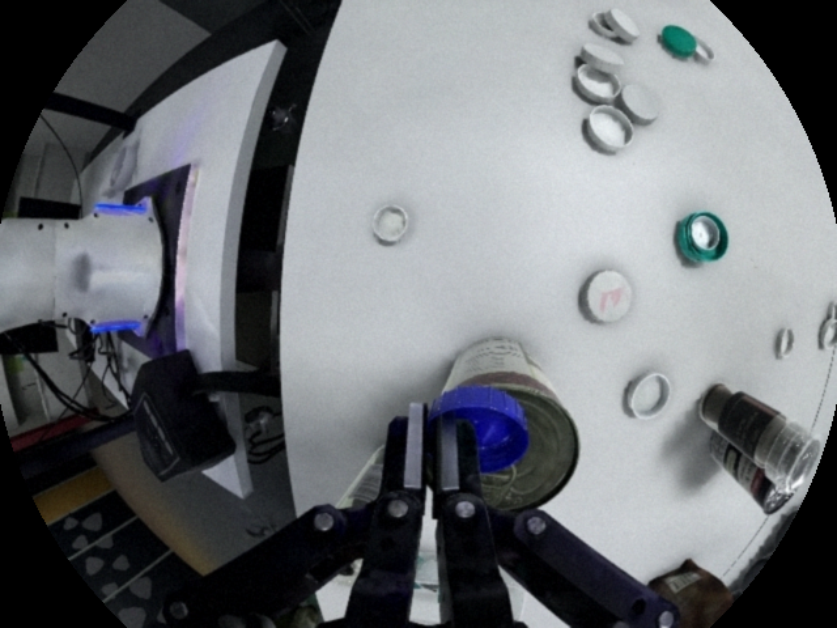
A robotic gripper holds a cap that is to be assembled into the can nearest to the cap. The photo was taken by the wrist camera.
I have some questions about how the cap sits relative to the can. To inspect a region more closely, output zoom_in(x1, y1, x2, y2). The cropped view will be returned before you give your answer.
zoom_in(180, 150, 640, 610)
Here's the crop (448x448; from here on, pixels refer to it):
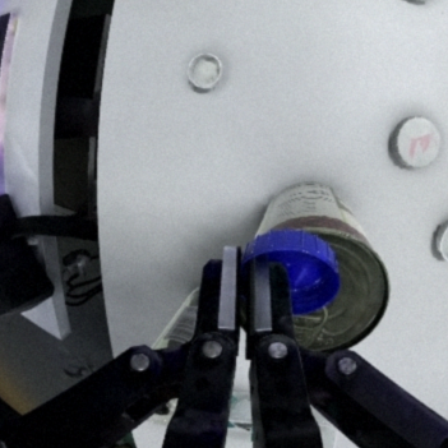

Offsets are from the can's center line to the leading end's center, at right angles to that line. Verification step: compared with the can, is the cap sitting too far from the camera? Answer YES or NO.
NO

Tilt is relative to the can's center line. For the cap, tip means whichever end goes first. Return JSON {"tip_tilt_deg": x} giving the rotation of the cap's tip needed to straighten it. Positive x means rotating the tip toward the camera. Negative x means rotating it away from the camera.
{"tip_tilt_deg": -19}

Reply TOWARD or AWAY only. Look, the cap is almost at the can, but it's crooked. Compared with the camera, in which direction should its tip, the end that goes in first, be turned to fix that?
AWAY
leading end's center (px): (288, 264)
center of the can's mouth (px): (310, 303)
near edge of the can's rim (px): (314, 231)
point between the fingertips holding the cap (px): (243, 266)
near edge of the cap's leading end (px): (287, 227)
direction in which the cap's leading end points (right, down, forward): [0.22, -0.43, 0.87]
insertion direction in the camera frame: [0.23, -0.11, 0.97]
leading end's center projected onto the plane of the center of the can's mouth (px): (289, 255)
